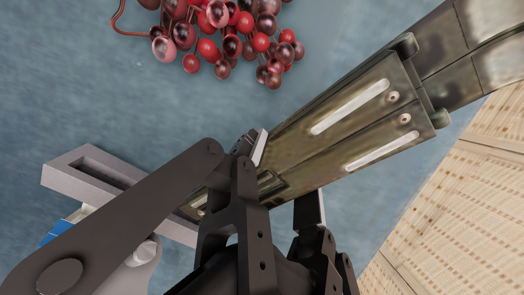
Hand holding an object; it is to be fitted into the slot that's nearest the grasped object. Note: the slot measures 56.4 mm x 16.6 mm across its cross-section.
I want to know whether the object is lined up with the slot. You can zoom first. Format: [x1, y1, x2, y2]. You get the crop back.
[130, 25, 400, 295]
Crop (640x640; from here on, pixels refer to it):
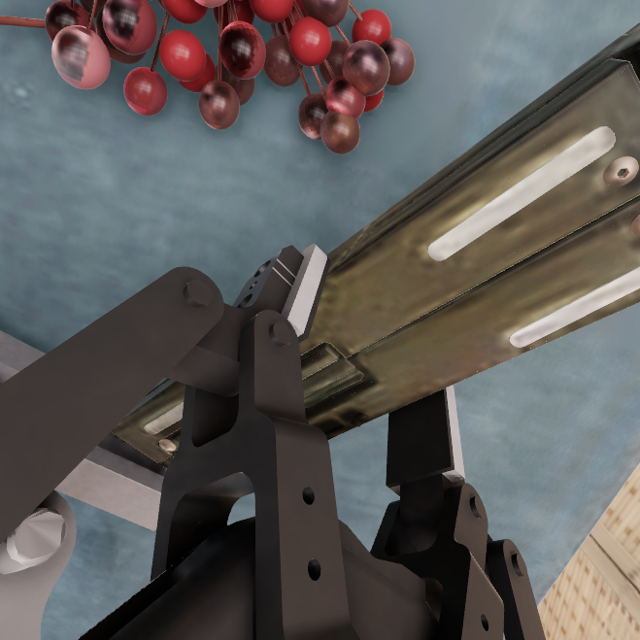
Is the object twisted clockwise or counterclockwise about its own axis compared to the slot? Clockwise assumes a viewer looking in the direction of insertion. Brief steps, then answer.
Across its leading end, its midline runs from [117, 416] to [210, 479]
Matched to the slot, that would run from [116, 418] to [211, 477]
So it's rolled about 2° clockwise
=> clockwise
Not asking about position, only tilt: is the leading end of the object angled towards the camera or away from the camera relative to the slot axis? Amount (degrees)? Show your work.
Leading end at [166, 449]
50 mm back along its center line: [232, 411]
If it were straight, that would be at [220, 386]
The difference has a component of 10.6 px towards the camera
At about 1.73 px/mm, that's 10.6 / 1.73 = 6.1 mm
Its tail end leans asin(6.1 / 50) = 7° that way, so its leading end points away from the camera
=> away, 7 degrees
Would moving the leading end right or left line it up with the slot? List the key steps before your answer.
Leading end at [166, 449], slot at [117, 436]
Gap along the axis ≈ 9.6 mm
Pushed straight in, it lands at [157, 460]
Its miss has a component of 45.6 px right
Scale that way ≈ 2.11 px/mm
Offset = 45.6 / 2.11 = 21.6 mm
=> left
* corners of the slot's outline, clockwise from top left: [70, 396], [176, 448], [164, 477], [48, 423]
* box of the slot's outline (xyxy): [48, 396, 176, 477]
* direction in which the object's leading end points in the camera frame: [-0.72, 0.51, 0.48]
